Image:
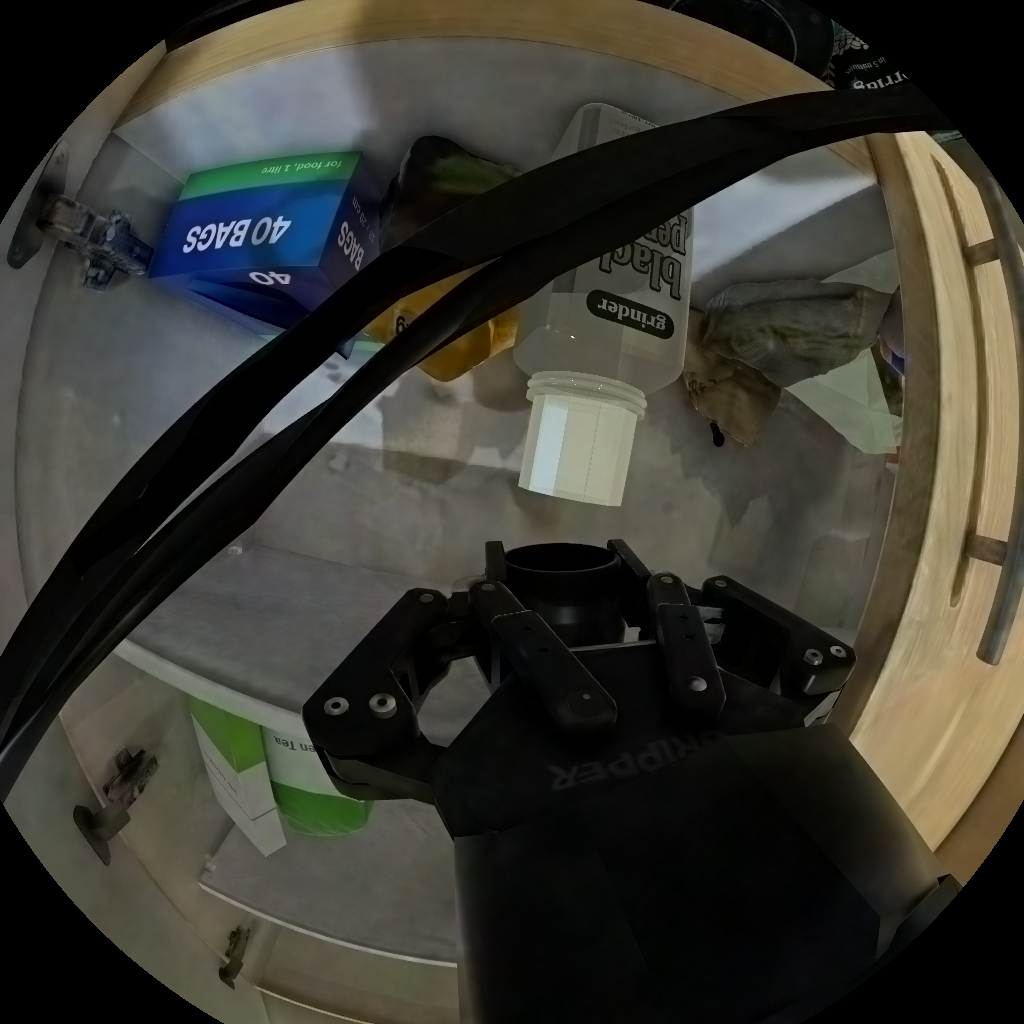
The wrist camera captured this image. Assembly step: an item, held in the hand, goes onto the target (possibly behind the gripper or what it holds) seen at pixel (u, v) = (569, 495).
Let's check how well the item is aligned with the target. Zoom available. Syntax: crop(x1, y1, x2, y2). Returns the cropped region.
crop(450, 420, 700, 670)
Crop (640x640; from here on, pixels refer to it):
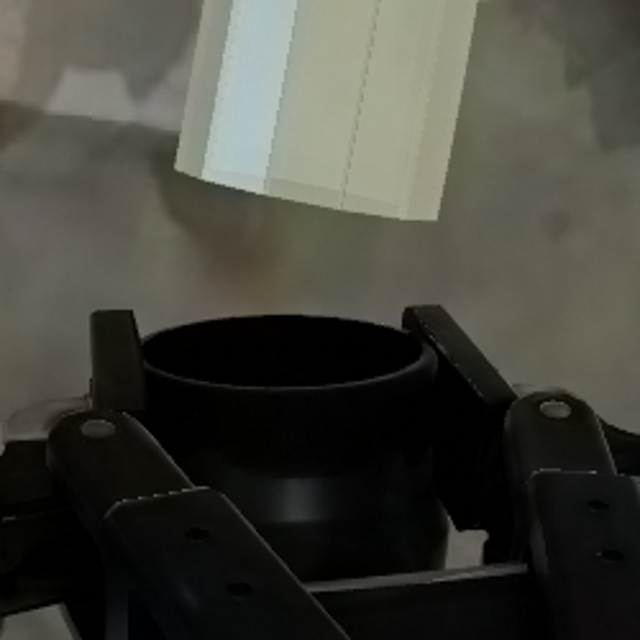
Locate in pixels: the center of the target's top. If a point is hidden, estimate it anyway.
(306, 192)
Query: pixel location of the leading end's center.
(281, 346)
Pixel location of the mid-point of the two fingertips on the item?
(267, 355)
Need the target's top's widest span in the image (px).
263 px
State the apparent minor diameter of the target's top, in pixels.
21 px
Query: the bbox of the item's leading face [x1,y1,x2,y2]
[126, 312, 436, 391]
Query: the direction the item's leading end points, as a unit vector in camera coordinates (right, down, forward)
[-0.03, -0.99, -0.15]
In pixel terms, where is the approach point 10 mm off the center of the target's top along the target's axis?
(293, 255)
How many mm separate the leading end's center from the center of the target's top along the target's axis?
23 mm
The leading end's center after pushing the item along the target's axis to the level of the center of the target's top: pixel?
(311, 197)
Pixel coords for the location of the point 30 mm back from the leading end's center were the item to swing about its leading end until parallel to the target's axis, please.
(242, 525)
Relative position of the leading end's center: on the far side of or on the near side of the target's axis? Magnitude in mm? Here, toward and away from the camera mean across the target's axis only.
Unclear from this view: probably between 10 mm to the near side and 12 mm to the far side. A closer look or another angle would help.
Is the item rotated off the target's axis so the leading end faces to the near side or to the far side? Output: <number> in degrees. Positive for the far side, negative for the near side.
-1.9
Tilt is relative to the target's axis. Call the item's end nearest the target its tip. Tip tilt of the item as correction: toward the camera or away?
As correction, the tip should be tilted 1.9° away from the camera.
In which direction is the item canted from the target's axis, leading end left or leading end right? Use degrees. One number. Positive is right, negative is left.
-11.5
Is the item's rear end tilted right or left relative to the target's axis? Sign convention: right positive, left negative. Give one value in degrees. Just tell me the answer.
11.5
